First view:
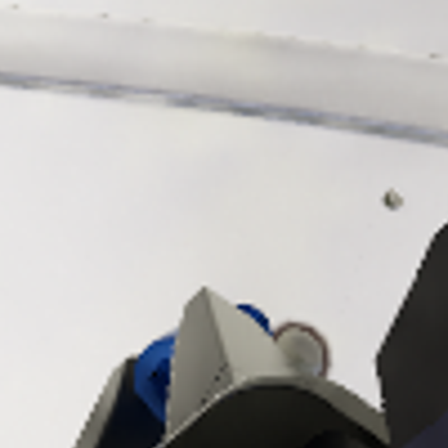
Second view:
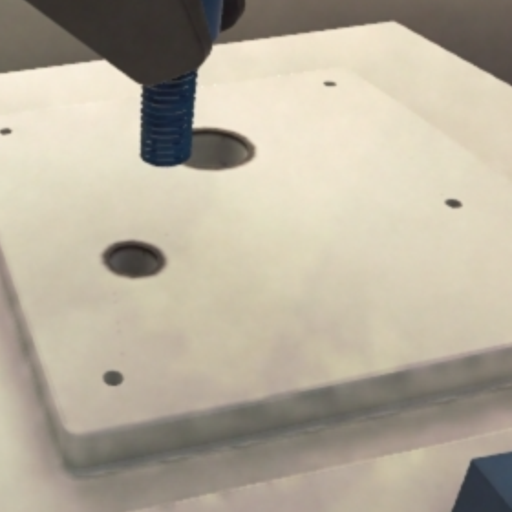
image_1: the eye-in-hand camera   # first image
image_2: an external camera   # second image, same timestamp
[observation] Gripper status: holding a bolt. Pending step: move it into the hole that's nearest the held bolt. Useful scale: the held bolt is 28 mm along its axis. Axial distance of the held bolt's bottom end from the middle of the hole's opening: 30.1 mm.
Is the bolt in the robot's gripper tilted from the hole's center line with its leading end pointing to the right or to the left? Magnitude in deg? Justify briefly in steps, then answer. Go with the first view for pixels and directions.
Leading end at (247, 328)
10 mm back along its center line: (223, 345)
If it were straight, that would be at (224, 347)
The difference has a component of 0.7 px to the left
At about 6.49 px/mm, that's 0.7 / 6.49 = 0.1 mm
Its tail end leans asin(0.1 / 10) = 1° that way, so its leading end points to the right
Answer: 1° right
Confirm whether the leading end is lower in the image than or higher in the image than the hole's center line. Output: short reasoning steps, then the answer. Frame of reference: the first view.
Leading end at (247, 328), hole at (298, 356)
Gap along the axis ≈ 30.1 mm
Pushed straight in, it lands at (307, 279)
Its miss has a component of 78.0 px toward the top of the picture
Scale that way ≈ 5.57 px/mm
Offset = 78.0 / 5.57 = 14.0 mm
Answer: Higher
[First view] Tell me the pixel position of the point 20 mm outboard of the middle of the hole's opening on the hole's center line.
(260, 392)
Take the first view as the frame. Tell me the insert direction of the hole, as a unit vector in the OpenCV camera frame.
[0.41, -0.24, 0.88]
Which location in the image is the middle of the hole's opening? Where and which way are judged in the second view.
(133, 258)
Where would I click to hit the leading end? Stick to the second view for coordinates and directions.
(165, 156)
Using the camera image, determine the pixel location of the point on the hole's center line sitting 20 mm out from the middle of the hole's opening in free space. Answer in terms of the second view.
(136, 169)
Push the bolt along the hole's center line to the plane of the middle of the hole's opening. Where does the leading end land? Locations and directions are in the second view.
(157, 303)
